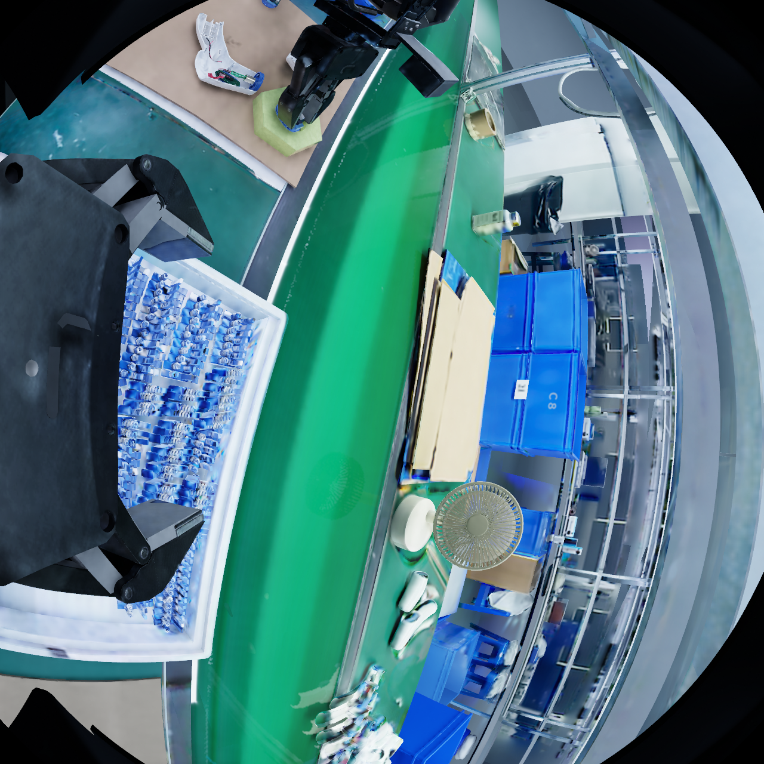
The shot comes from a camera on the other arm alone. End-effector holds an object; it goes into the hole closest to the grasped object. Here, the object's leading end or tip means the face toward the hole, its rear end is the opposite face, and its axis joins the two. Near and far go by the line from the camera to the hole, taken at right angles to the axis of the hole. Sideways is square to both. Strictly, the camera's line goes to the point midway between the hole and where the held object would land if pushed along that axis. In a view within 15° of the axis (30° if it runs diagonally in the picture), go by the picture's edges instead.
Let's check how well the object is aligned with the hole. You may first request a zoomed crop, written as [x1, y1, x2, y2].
[240, 80, 340, 180]
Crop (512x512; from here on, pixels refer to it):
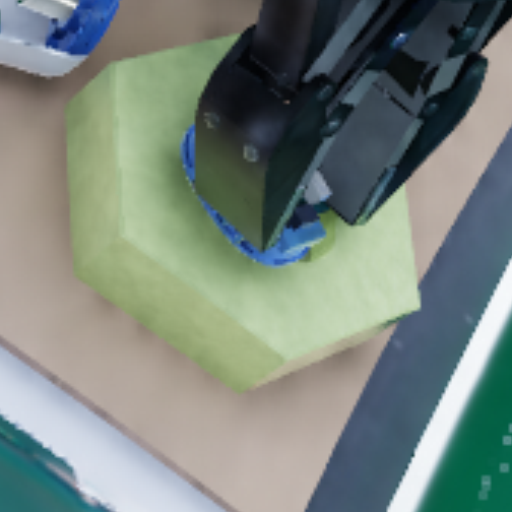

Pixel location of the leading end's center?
[242, 197]

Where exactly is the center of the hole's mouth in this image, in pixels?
[272, 184]

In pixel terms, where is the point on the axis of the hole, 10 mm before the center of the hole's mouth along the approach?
[295, 167]

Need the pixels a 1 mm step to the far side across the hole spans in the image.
2.4

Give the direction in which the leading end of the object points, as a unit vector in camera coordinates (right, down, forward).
[-0.76, -0.03, 0.65]

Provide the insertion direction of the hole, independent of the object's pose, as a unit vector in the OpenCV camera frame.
[-0.77, -0.03, 0.64]

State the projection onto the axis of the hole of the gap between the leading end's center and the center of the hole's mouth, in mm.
4.8 mm

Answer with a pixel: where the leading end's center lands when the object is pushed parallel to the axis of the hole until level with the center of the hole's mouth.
[230, 205]

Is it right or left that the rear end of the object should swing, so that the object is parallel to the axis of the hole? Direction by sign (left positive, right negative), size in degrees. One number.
-1

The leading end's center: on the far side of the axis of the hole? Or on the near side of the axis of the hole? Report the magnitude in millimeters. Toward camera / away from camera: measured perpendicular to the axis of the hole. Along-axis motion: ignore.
near side, 18.1 mm

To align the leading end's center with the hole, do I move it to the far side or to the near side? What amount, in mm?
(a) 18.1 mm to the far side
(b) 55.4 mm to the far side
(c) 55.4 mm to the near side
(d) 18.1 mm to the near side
a
